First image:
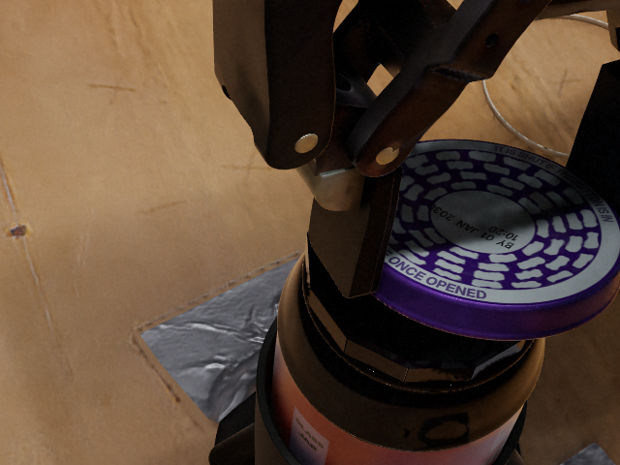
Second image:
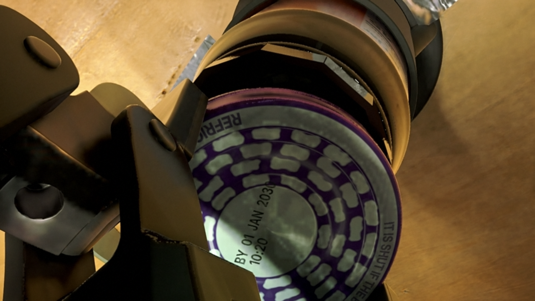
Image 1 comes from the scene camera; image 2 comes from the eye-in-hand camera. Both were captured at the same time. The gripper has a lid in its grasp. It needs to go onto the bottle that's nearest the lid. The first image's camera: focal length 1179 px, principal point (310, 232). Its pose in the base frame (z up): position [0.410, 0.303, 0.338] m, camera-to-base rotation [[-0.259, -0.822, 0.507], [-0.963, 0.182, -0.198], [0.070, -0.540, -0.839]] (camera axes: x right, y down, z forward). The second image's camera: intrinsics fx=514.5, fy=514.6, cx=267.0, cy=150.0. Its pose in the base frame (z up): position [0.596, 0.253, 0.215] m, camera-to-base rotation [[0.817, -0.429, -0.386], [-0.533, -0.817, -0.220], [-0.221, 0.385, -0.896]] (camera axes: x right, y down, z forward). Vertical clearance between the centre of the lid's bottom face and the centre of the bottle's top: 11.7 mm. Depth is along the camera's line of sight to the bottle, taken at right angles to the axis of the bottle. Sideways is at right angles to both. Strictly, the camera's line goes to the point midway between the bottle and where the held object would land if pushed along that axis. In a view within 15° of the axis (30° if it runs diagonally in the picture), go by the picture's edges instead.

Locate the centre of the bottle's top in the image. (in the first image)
(428, 259)
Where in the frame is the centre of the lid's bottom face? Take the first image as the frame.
(477, 245)
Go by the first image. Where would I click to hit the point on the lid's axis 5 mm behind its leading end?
(481, 228)
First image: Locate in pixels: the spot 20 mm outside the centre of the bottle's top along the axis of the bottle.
(441, 214)
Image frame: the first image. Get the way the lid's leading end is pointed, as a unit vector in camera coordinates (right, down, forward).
[-0.08, 0.80, 0.60]
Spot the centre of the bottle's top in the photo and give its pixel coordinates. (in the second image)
(272, 164)
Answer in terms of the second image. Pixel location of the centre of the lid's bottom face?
(263, 219)
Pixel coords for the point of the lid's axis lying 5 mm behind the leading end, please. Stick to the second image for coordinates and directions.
(266, 228)
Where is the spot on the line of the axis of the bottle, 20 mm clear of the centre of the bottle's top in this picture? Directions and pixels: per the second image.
(253, 199)
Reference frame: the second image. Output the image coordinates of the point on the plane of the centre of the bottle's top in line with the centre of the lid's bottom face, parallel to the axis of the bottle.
(273, 197)
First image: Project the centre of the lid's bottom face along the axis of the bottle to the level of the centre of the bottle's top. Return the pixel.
(468, 270)
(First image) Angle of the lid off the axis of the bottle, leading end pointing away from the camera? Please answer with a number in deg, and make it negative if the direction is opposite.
-20
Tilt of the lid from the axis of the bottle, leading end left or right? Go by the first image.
Right
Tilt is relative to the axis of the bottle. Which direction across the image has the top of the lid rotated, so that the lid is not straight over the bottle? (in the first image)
Left
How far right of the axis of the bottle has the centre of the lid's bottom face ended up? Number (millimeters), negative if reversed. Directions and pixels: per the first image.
10.1
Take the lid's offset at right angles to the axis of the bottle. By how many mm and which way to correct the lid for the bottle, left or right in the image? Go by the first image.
10.1 mm left
